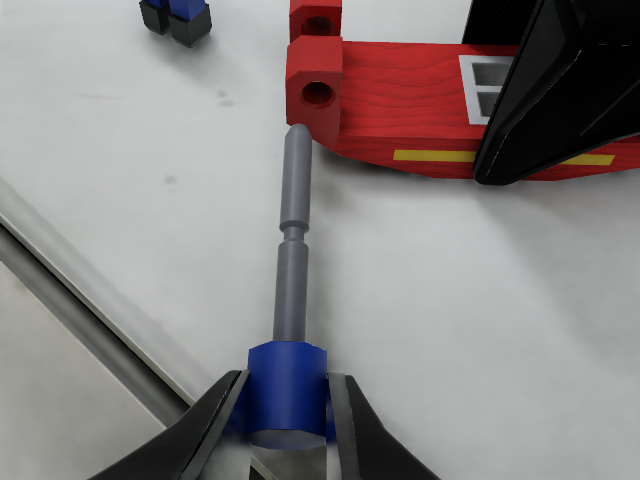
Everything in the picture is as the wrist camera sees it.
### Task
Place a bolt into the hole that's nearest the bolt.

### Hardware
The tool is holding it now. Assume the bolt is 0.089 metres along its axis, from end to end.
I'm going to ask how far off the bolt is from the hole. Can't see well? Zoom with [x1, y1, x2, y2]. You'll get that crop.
[170, 0, 480, 310]
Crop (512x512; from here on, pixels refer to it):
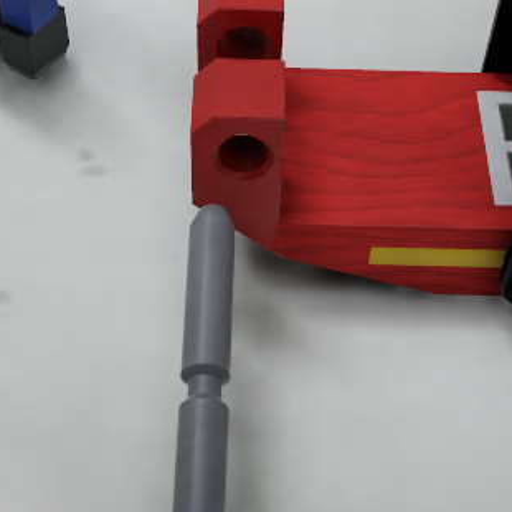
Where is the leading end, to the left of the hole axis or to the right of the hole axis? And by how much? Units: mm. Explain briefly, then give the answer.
Leading end at (213, 212), hole at (244, 48)
Gap along the axis ≈ 34.7 mm
Pushed straight in, it lands at (217, 78)
Its miss has a component of 26.1 px left
Scale that way ≈ 5.24 px/mm
Offset = 26.1 / 5.24 = 5.0 mm
Answer: left, 5.0 mm
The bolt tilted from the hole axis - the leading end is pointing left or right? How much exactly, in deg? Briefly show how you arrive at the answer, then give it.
Leading end at (213, 212)
50 mm back along its center line: (201, 465)
If it were straight, that would be at (204, 460)
The difference has a component of 2.9 px left
At about 6.63 px/mm, that's 2.9 / 6.63 = 0.4 mm
Its back end leans asin(0.4 / 50) = 0° that way
Answer: 0°
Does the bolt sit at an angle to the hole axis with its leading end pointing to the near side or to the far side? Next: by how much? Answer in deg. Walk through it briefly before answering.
Leading end at (213, 212)
50 mm back along its center line: (201, 465)
If it were straight, that would be at (204, 460)
The difference has a component of 4.7 px to the far side
At about 3.21 px/mm, that's 4.7 / 3.21 = 1.5 mm
Its back end leans asin(1.5 / 50) = 2° that way, so its leading end points to the near side
Answer: near side, 2°
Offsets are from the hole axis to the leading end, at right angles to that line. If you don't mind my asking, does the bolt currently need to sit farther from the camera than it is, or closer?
closer
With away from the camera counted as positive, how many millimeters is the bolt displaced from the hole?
7.3 mm
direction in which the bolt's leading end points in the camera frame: [0.02, -0.86, 0.51]
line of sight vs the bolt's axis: 49°
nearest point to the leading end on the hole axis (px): (242, 183)
